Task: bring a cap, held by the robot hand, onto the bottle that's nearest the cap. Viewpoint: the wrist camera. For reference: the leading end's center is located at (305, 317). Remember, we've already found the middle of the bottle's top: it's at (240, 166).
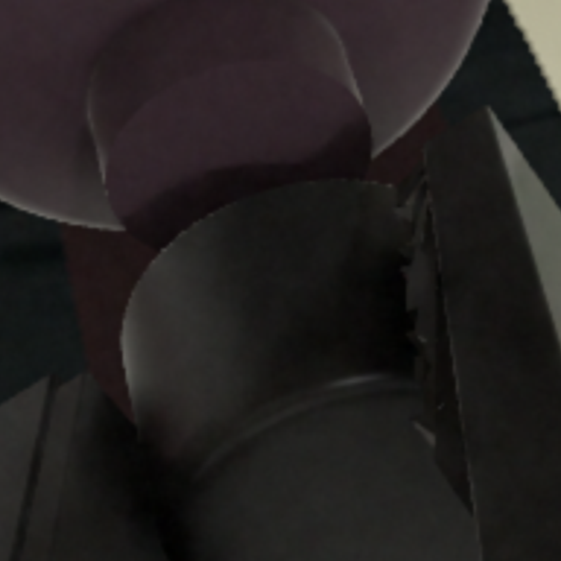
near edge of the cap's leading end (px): (267, 187)
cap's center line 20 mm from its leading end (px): (352, 482)
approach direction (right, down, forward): [-0.24, -0.70, 0.67]
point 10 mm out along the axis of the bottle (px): (262, 239)
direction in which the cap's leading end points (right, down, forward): [-0.22, -0.68, 0.70]
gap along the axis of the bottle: 16 mm
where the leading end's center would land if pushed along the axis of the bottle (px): (269, 198)
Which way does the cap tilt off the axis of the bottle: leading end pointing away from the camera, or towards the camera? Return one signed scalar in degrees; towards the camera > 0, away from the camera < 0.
-2
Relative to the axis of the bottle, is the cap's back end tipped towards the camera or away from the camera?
towards
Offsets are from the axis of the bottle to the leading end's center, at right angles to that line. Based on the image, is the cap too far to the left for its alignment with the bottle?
No
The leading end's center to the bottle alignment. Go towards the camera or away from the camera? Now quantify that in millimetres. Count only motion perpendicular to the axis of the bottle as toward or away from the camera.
towards, 5 mm
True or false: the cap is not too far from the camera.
False
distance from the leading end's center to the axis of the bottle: 6 mm
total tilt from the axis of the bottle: 2°
